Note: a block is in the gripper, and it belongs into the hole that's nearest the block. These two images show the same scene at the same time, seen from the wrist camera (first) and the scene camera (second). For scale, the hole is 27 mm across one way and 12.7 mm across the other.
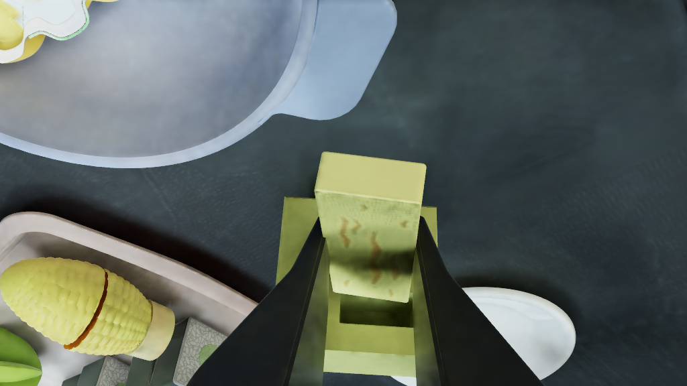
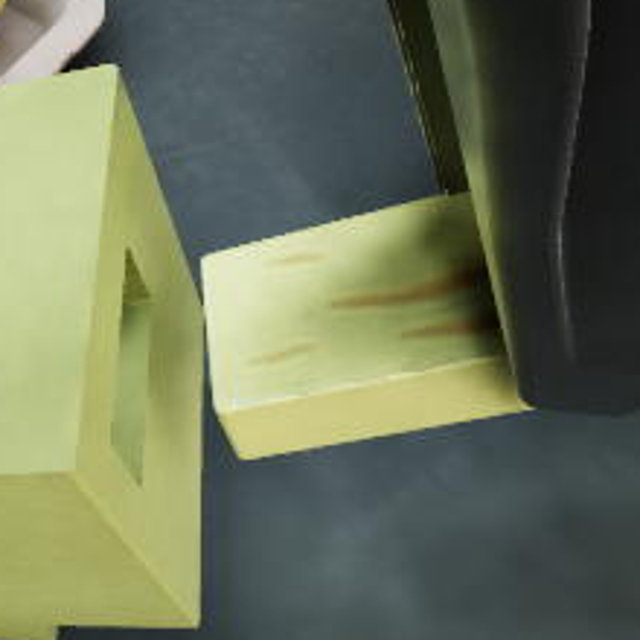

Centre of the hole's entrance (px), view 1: (379, 307)
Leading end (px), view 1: (372, 282)
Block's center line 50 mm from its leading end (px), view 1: (371, 221)
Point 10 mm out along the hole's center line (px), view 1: (382, 296)
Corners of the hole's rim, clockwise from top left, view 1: (341, 288), (418, 293), (419, 328), (339, 323)
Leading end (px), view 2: (216, 354)
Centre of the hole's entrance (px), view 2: (133, 362)
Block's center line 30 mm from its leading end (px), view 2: (472, 297)
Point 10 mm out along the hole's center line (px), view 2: (216, 355)
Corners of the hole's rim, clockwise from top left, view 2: (126, 243), (151, 300), (141, 489), (110, 443)
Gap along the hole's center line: 9.1 mm
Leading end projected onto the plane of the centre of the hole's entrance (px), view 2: (146, 360)
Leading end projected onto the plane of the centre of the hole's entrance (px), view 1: (369, 293)

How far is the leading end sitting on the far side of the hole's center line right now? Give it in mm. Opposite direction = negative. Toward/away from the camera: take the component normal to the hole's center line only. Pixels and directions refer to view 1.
4.2

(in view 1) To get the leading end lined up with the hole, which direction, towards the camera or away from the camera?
Towards

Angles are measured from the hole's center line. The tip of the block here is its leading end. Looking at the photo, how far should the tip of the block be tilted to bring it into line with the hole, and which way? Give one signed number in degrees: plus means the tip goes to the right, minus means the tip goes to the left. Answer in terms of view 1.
-5.0°

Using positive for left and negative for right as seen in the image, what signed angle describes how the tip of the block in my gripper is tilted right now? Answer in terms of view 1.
-5.0°

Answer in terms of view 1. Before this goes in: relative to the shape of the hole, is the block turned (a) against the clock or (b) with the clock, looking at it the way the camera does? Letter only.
b

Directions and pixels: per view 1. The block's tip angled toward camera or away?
away

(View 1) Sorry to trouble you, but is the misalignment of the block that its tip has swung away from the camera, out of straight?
Yes

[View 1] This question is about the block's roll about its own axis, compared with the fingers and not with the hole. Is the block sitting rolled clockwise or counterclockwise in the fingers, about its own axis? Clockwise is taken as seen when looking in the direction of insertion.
Clockwise

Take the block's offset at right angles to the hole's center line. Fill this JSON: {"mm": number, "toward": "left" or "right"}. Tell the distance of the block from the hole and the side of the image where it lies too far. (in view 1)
{"mm": 4.6, "toward": "left"}

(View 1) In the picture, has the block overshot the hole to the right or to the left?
It has overshot to the left.
